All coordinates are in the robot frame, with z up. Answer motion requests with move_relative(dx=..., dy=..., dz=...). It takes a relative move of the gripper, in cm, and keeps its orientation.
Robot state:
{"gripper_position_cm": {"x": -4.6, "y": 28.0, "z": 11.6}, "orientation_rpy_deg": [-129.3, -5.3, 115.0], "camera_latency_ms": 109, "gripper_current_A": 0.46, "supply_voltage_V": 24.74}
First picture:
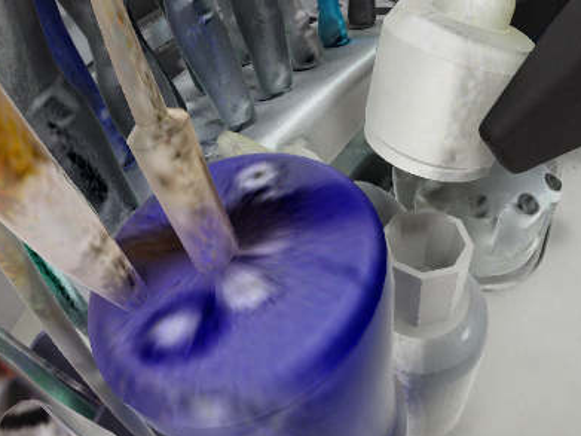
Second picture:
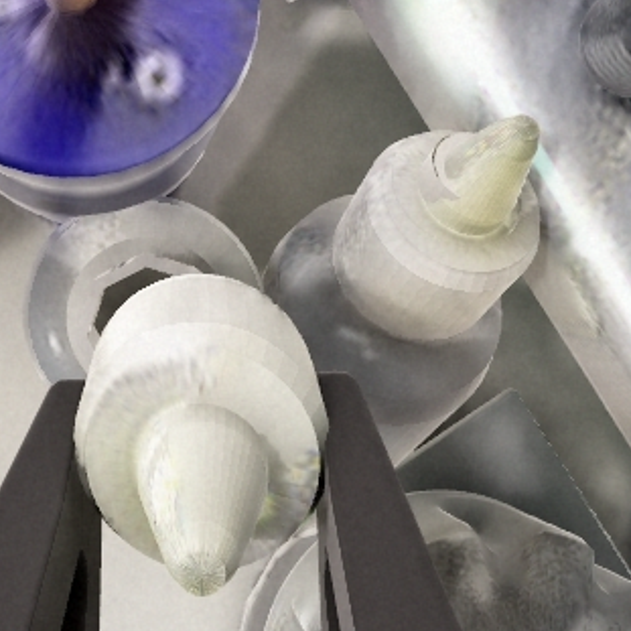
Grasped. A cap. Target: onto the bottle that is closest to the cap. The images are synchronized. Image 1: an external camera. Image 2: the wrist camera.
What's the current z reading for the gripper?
11.6 cm
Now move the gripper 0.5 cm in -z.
move_relative(dx=0.0, dy=0.0, dz=-0.5)
